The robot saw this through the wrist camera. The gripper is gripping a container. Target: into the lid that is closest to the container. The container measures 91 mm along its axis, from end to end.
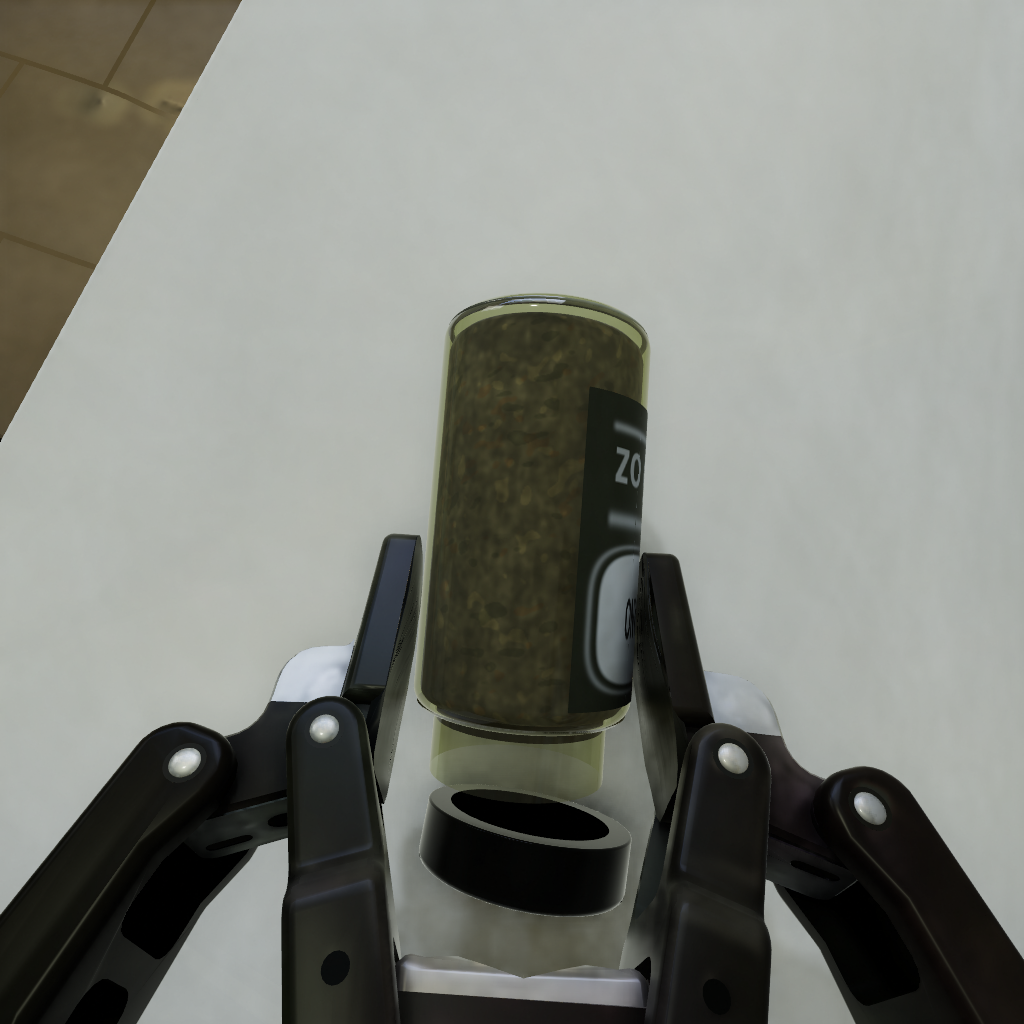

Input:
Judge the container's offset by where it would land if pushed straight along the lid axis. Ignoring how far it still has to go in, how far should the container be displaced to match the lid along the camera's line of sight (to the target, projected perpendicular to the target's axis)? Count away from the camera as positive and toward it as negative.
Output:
+14 mm
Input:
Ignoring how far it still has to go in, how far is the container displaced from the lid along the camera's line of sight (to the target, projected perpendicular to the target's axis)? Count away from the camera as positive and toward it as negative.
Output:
-14 mm
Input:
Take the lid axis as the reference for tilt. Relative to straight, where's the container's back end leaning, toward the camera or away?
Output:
It's leaning toward the camera.
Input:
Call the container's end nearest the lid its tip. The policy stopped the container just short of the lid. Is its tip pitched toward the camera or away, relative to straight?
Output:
Its tip is pitched away from the camera.
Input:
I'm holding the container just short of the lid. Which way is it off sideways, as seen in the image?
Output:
Left.
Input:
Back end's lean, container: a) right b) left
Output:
b
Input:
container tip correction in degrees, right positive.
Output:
-5
